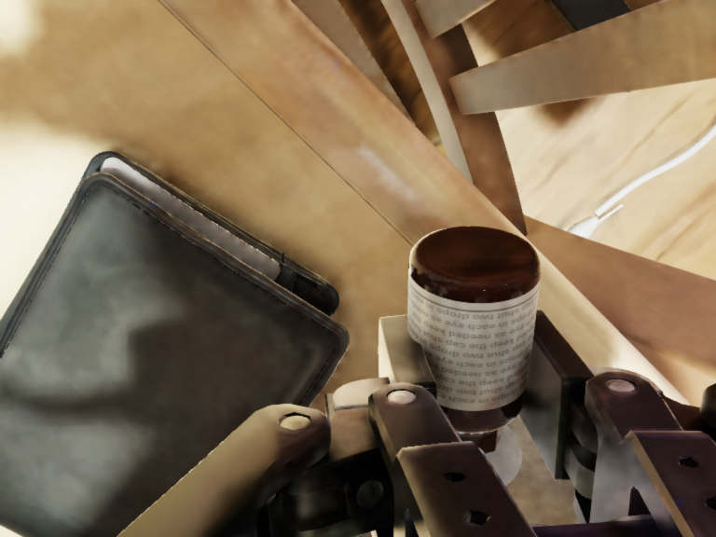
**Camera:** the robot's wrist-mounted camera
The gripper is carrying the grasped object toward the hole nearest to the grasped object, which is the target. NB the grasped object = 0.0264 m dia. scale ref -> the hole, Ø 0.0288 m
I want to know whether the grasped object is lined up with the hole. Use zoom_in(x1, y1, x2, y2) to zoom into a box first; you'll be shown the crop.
zoom_in(280, 117, 700, 537)
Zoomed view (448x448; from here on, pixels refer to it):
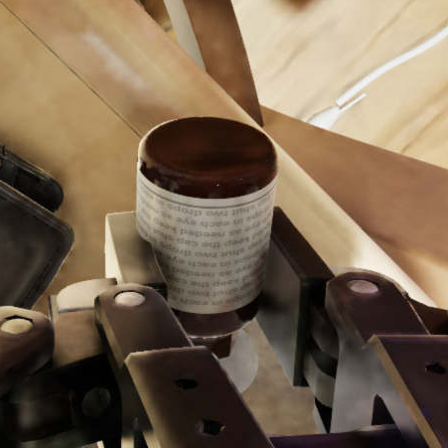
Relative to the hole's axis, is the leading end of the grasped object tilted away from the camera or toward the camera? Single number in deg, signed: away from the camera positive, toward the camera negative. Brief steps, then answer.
Leading end at (195, 334)
30 mm back along its center line: (203, 219)
If it were straight, that would be at (203, 224)
The difference has a component of 5.2 px away from the camera
At about 3.07 px/mm, that's 5.2 / 3.07 = 1.7 mm
Its rear end leans asin(1.7 / 30) = 3° that way, so its leading end points toward the camera
Answer: -3
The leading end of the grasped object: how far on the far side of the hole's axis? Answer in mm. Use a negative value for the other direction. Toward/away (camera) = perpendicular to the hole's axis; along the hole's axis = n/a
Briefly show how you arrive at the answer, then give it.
Leading end at (195, 334), hole at (193, 354)
Gap along the axis ≈ 9.4 mm
Pushed straight in, it lands at (193, 365)
Its miss has a component of 11.0 px toward the camera
Scale that way ≈ 3.33 px/mm
Offset = 11.0 / 3.33 = 3.3 mm
Answer: -3.3
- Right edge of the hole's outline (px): (258, 361)
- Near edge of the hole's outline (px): (190, 404)
